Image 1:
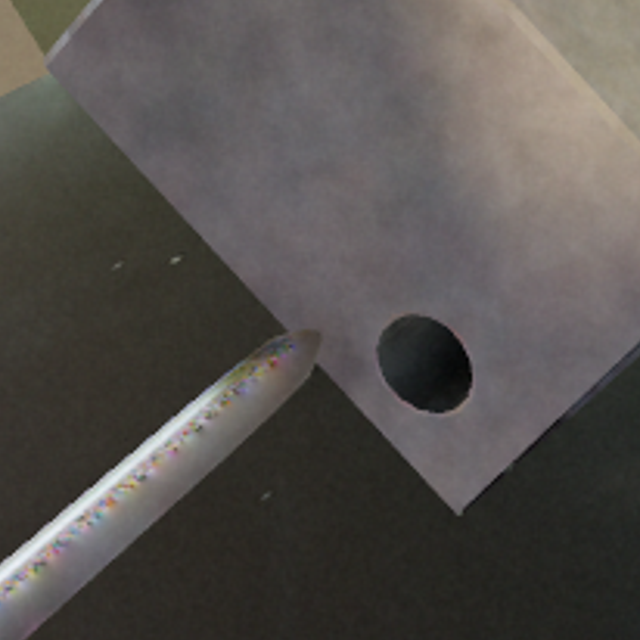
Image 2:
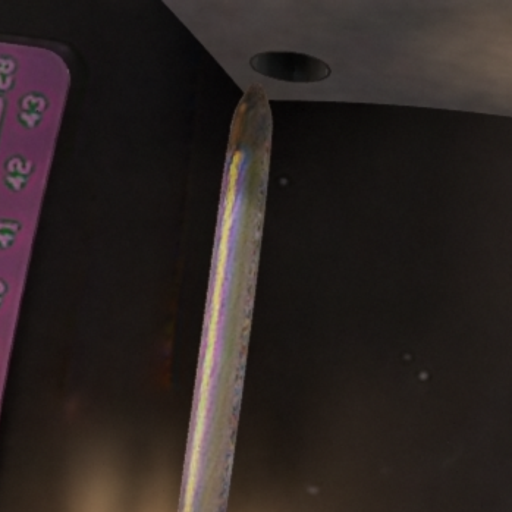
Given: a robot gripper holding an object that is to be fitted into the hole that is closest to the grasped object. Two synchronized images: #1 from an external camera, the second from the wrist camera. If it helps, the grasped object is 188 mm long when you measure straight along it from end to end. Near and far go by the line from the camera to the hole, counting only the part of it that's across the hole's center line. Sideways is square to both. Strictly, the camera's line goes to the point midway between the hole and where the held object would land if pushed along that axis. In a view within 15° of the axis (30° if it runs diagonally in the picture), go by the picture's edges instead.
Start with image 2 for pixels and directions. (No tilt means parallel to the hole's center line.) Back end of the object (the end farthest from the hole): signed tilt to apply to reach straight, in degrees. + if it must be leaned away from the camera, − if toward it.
-2°

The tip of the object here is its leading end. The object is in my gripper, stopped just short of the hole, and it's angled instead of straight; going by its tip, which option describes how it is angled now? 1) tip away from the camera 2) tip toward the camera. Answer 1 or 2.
2

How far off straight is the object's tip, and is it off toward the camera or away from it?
2°, toward the camera

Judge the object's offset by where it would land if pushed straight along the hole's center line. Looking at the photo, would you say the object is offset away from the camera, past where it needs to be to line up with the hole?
No

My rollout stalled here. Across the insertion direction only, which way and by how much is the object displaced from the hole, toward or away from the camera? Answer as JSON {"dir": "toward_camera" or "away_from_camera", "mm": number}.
{"dir": "toward_camera", "mm": 5.5}

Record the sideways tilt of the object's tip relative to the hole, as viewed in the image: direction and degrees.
Right, 2°

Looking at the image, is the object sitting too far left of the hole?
Yes

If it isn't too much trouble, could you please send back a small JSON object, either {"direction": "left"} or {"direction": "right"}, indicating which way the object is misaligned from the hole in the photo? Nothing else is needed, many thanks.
{"direction": "left"}
